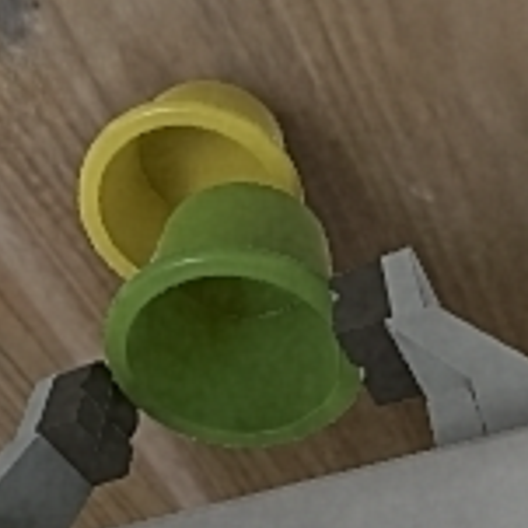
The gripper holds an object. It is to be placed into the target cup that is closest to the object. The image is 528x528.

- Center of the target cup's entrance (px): (186, 212)
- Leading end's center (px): (243, 252)
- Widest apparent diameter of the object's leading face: 167 px
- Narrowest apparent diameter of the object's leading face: 135 px
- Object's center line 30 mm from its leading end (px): (234, 339)
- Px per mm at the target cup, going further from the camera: 3.6
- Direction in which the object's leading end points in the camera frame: [0.14, -0.54, 0.83]
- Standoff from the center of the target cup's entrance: 4.1 mm
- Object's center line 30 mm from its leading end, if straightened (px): (227, 332)
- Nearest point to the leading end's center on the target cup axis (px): (183, 220)
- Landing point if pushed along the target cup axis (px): (245, 243)
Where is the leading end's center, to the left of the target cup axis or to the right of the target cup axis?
Right
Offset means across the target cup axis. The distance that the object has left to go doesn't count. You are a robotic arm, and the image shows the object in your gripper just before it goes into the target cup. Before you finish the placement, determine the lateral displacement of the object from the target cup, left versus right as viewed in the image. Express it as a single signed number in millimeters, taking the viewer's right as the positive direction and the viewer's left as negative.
+15.6 mm
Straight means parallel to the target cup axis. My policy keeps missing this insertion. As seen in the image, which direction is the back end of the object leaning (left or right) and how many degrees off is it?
Right, 3 degrees
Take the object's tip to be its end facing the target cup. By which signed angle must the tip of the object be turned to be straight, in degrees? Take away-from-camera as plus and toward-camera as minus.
+3°
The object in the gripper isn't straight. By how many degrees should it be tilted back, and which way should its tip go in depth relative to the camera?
3°, tip away from the camera
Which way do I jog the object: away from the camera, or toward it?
toward
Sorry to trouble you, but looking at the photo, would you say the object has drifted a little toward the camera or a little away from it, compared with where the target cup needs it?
away
